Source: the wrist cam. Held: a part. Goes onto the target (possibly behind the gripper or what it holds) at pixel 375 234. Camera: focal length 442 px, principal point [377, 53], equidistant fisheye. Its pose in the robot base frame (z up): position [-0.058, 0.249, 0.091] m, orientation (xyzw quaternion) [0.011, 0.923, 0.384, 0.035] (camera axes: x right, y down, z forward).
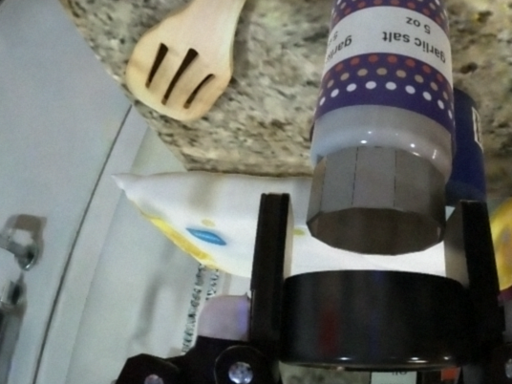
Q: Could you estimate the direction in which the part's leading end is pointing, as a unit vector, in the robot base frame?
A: [0.08, -0.03, -1.00]
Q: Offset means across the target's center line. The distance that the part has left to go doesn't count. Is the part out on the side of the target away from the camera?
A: No
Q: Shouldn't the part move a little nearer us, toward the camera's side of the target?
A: No
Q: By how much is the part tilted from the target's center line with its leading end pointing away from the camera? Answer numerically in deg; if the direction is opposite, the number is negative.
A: -1.4
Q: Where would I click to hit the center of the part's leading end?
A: [371, 288]
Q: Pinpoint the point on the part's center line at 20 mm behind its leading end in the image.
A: [373, 365]
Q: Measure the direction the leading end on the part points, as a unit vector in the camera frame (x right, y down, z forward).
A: [-0.02, -0.73, 0.68]
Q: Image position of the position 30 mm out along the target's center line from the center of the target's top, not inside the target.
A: [368, 338]
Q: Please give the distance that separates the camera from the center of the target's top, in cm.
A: 12.7 cm
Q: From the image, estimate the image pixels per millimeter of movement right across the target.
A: 3.6
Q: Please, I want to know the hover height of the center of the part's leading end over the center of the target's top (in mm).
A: 17.7 mm
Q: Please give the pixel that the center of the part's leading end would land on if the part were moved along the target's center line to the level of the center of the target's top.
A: [375, 224]
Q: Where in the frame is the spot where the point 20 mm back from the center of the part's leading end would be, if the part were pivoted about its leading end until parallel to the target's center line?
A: [366, 365]
